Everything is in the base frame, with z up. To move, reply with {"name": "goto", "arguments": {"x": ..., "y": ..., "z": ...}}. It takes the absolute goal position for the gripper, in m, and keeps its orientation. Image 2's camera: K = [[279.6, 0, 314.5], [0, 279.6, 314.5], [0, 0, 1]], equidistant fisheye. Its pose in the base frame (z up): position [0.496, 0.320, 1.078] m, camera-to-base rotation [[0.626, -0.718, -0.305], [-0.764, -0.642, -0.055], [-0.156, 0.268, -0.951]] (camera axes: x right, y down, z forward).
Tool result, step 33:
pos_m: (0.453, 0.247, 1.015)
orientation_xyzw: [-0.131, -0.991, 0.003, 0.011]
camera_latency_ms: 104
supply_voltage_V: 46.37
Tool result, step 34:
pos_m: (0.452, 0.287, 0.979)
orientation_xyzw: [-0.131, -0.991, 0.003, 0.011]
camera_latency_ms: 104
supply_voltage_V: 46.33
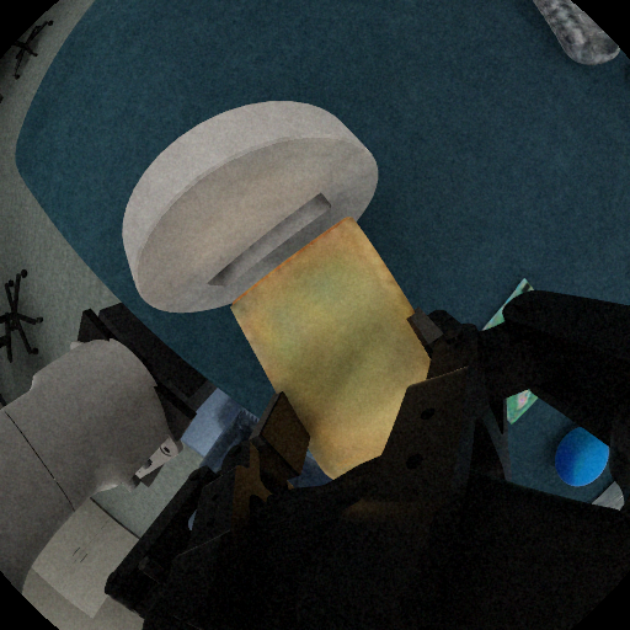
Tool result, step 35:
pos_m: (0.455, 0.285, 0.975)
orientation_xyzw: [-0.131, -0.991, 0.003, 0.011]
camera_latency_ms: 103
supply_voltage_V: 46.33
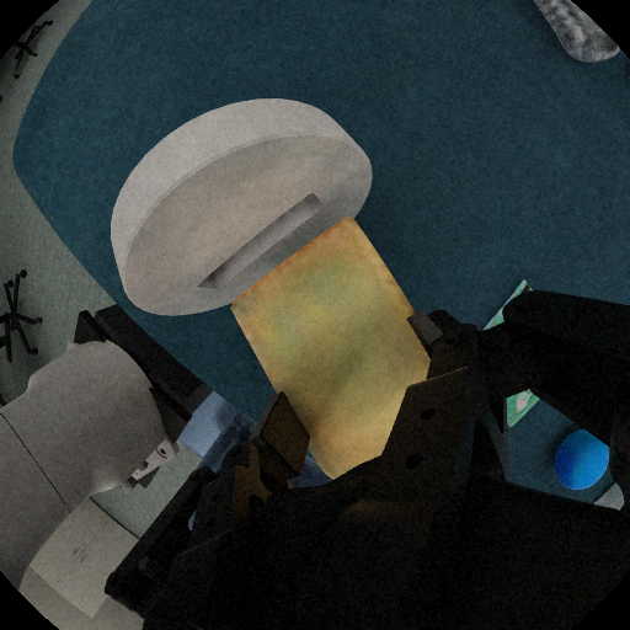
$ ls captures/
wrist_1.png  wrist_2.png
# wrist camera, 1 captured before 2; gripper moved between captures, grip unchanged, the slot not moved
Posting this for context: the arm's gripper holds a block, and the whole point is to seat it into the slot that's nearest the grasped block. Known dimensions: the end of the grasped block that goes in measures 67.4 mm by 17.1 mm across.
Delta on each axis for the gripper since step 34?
(0.003, -0.002, -0.004)
